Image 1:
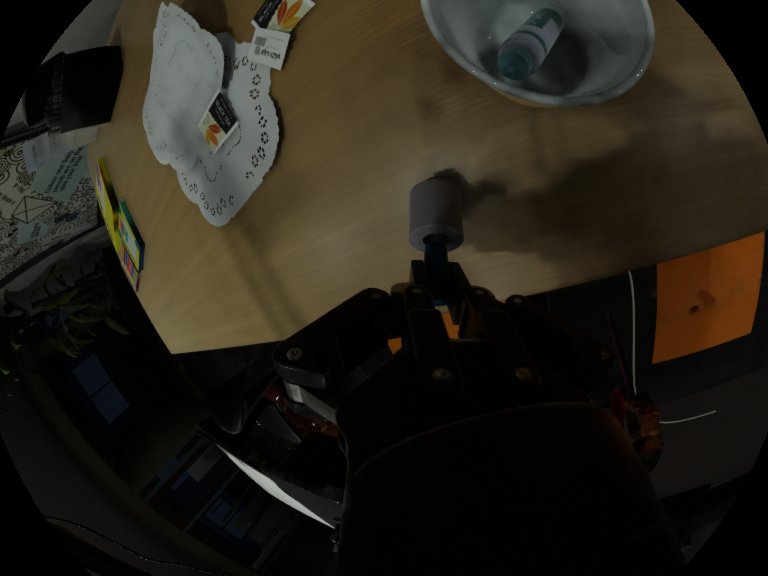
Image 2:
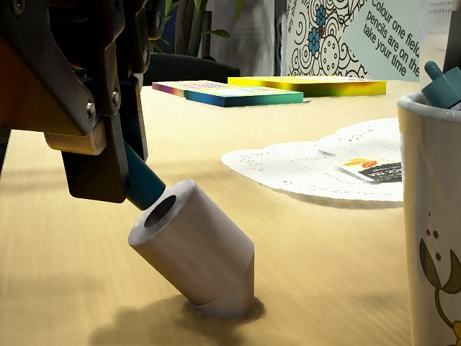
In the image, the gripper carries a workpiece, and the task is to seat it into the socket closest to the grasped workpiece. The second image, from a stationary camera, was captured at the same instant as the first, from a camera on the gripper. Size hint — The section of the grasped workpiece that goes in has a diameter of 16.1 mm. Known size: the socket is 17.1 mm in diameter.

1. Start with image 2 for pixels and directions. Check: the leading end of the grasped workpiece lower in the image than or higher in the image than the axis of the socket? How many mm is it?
1.9 mm higher
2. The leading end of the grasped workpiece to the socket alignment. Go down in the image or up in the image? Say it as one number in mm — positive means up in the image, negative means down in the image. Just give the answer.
-1.9
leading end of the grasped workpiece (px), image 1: (435, 246)
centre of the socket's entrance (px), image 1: (436, 240)
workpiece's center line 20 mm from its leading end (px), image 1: (436, 277)
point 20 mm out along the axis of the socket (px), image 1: (436, 269)
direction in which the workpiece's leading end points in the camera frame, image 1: [0.07, -0.94, 0.34]
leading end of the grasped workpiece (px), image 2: (153, 198)
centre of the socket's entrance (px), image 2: (160, 211)
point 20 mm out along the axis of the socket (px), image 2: (123, 175)
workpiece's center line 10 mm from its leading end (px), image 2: (135, 180)
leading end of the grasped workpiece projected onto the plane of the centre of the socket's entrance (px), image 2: (163, 207)
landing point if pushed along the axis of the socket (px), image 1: (435, 238)
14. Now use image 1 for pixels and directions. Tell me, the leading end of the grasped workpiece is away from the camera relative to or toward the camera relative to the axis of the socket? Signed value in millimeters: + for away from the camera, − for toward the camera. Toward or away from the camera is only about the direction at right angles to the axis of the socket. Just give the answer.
-2.0
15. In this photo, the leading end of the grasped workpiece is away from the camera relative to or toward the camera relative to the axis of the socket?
toward
